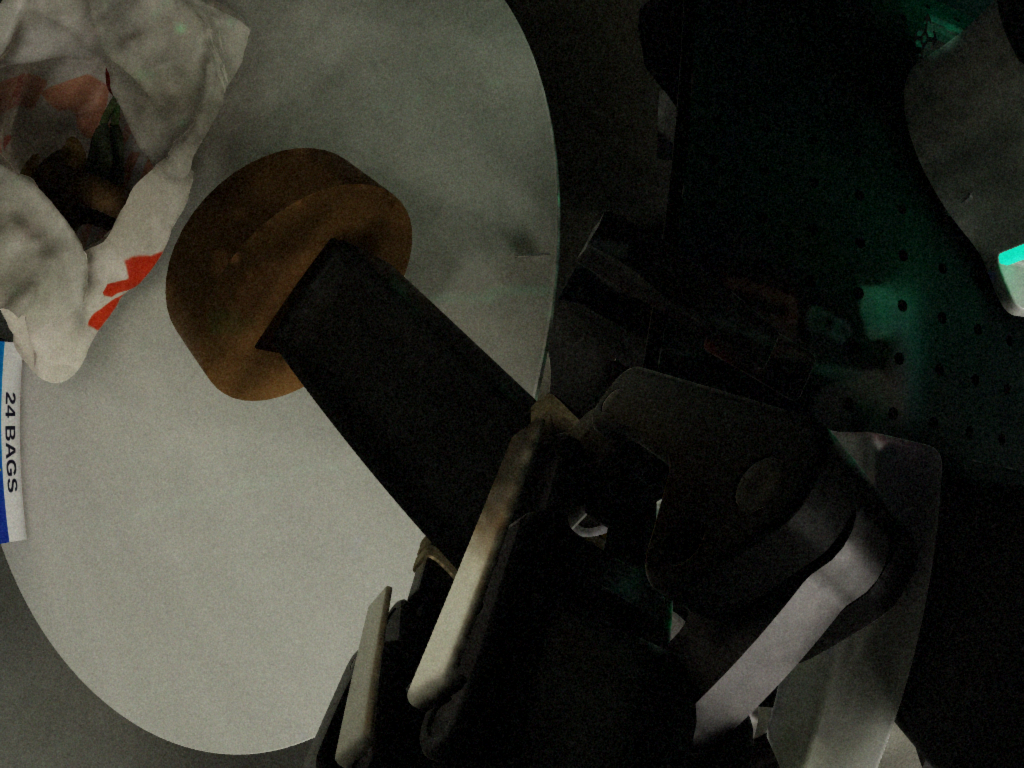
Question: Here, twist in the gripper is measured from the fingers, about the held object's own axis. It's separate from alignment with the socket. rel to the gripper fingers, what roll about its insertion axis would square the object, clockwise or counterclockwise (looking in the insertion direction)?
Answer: counterclockwise
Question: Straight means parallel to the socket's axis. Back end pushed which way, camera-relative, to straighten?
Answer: Away from the camera.
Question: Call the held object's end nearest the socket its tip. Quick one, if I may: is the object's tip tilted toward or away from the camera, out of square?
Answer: Away
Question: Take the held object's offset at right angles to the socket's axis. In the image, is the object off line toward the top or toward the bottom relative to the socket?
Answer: Toward the top
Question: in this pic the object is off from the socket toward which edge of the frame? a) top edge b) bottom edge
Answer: a
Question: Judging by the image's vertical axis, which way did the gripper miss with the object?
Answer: Up
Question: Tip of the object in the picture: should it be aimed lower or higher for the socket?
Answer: lower
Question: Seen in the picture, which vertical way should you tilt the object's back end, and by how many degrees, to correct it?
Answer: Up, 3°
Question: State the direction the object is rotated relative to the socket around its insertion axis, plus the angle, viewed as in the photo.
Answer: counterclockwise, 4°
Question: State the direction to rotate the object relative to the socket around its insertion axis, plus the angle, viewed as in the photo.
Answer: clockwise, 4°
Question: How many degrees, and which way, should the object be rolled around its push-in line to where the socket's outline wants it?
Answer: 4° clockwise.
